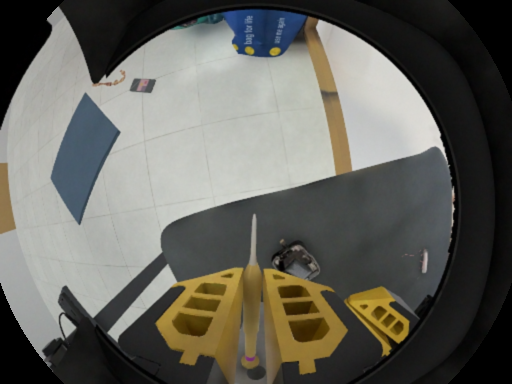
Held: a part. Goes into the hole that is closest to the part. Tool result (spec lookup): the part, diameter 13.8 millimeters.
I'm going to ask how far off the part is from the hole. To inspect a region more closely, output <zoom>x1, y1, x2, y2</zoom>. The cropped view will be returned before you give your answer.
<zoom>200, 284, 300, 384</zoom>
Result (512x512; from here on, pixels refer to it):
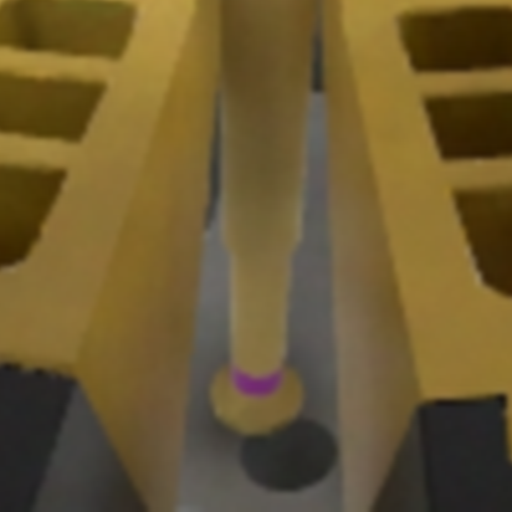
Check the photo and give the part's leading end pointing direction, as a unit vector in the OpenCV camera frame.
[-0.03, 0.98, 0.19]
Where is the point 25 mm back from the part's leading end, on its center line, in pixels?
[258, 328]
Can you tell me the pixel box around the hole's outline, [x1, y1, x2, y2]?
[239, 416, 338, 492]
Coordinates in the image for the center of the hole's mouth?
[288, 453]
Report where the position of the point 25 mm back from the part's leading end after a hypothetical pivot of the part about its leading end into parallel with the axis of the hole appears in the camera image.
[227, 319]
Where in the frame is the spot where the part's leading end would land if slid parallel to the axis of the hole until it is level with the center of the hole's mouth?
[259, 410]
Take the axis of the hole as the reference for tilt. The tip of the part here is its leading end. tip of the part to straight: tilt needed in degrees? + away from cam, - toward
-6°
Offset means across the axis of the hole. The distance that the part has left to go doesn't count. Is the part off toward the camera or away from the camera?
away from the camera
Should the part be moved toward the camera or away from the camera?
toward the camera
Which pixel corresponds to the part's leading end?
[256, 401]
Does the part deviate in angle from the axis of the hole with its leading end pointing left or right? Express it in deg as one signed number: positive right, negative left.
-8
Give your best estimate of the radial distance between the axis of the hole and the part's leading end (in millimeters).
10.0
